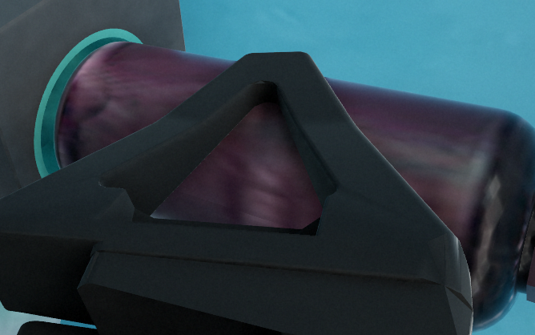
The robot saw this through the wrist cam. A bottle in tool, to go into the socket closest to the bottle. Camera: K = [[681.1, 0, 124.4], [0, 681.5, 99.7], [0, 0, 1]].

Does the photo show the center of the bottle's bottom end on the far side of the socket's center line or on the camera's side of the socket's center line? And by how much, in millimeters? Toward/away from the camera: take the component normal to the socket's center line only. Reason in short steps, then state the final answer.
Leading end at (102, 117), socket at (99, 115)
Gap along the axis ≈ 3.4 mm
Pushed straight in, it lands at (93, 114)
Its miss has a component of 6.8 px towards the camera
Scale that way ≈ 2.17 px/mm
Offset = 6.8 / 2.17 = 3.1 mm
=> camera's side, 3.1 mm
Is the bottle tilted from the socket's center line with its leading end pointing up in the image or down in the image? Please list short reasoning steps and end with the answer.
Leading end at (102, 117)
50 mm back along its center line: (264, 161)
If it were straight, that would be at (260, 178)
The difference has a component of 17.6 px up in the image
At about 4.27 px/mm, that's 17.6 / 4.27 = 4.1 mm
Its back end leans asin(4.1 / 50) = 5° that way, so its leading end points down in the image
=> down
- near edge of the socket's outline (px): (49, 96)
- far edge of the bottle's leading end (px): (141, 132)
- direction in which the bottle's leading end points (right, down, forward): [-0.78, -0.19, 0.59]
